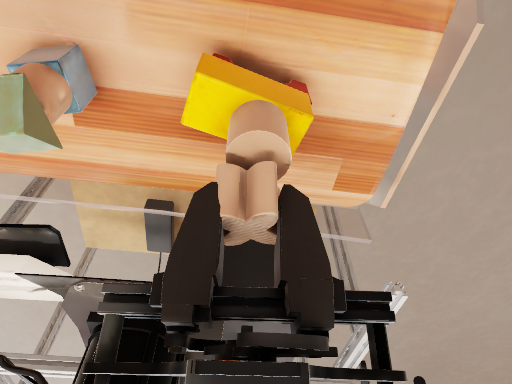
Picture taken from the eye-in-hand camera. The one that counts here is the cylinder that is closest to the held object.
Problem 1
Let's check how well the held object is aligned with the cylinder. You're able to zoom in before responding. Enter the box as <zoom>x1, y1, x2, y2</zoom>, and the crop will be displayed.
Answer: <zoom>200, 90, 360, 250</zoom>
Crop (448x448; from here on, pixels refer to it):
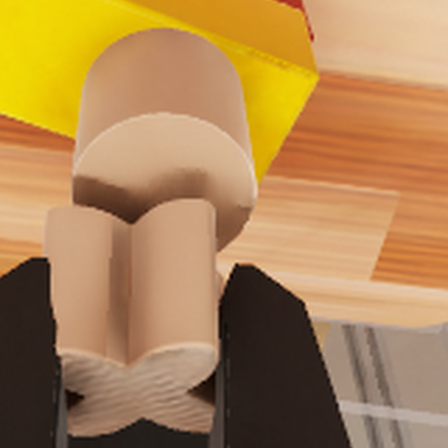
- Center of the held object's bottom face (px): [140, 254]
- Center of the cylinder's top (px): [163, 196]
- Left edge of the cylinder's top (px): [69, 196]
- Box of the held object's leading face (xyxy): [41, 193, 228, 305]
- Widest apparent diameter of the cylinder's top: 186 px
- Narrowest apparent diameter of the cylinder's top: 155 px
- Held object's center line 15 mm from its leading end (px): [138, 337]
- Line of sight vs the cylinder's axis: 34.0°
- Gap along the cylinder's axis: 5.3 mm
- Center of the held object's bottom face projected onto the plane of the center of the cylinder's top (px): [141, 233]
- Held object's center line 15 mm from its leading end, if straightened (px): [139, 318]
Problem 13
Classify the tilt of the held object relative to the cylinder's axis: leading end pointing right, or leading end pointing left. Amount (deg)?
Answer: 0.9° right
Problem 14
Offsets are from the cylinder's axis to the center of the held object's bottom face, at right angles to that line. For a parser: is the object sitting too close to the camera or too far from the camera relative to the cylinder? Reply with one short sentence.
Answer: It is too far from the camera.
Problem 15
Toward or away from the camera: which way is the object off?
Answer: Away from the camera
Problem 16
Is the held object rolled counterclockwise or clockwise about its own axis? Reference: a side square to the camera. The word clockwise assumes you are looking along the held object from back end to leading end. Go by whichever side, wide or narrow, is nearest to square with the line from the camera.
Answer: Counterclockwise
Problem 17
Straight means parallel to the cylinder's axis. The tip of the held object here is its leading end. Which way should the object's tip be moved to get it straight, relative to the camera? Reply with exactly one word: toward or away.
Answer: away
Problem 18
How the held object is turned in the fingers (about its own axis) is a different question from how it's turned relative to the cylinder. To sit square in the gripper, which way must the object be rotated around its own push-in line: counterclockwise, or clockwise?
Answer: It must be rotated clockwise, by 9.9 degrees.
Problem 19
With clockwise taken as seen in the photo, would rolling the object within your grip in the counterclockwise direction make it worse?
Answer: Yes
